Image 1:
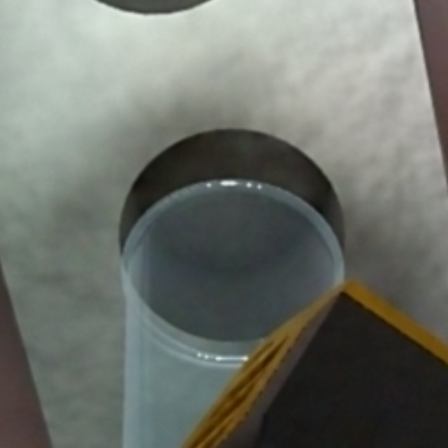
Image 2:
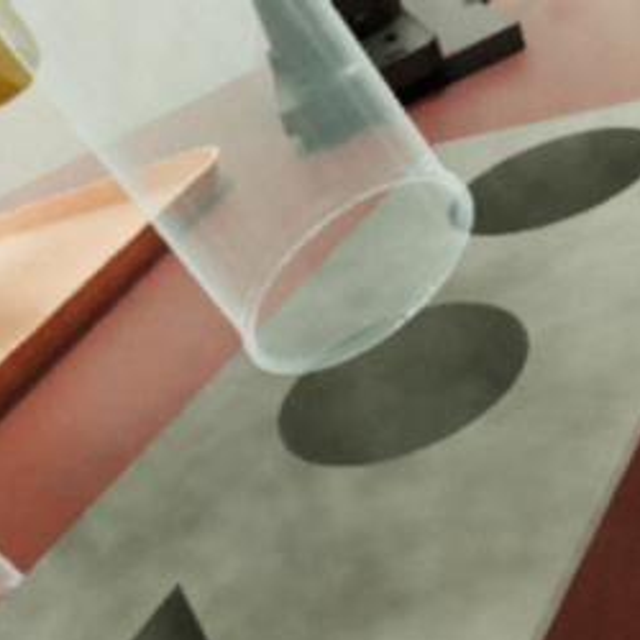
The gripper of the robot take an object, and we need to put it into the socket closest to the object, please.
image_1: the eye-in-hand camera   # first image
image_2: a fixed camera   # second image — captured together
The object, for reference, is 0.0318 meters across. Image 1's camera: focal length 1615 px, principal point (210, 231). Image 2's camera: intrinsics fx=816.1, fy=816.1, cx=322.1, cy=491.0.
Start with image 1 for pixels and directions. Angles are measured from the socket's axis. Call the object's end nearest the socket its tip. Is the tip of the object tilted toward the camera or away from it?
toward
